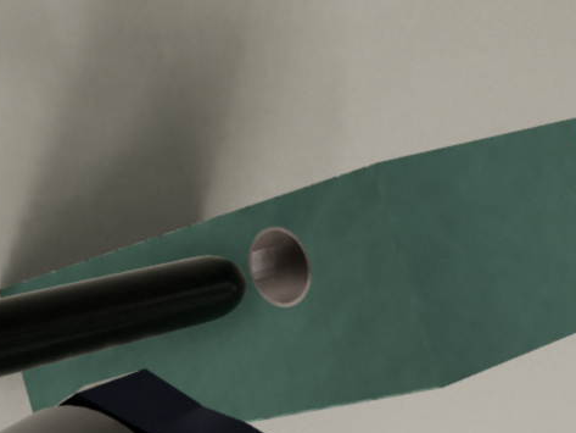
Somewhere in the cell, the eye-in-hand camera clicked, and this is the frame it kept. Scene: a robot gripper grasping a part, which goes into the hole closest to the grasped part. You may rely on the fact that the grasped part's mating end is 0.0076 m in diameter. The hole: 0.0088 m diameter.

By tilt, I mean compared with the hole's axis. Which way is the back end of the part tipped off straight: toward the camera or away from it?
The back end is tipped toward the camera.
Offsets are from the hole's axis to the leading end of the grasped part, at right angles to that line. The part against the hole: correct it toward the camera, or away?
toward the camera
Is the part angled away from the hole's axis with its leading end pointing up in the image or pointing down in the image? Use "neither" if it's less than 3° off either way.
neither
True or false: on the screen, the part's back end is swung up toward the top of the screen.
True
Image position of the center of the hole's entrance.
(279, 267)
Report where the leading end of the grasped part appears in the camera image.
(236, 281)
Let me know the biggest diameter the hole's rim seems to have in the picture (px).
74
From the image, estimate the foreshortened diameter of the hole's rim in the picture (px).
55
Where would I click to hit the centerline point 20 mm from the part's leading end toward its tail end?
(126, 307)
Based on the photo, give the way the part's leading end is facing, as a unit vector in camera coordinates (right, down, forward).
[0.65, -0.15, 0.74]
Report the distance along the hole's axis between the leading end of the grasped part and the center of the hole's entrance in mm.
5.4 mm
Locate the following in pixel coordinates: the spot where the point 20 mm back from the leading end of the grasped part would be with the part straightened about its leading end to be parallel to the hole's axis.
(113, 316)
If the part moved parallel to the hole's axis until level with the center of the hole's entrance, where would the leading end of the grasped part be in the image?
(267, 272)
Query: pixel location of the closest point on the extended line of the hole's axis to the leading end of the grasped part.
(248, 275)
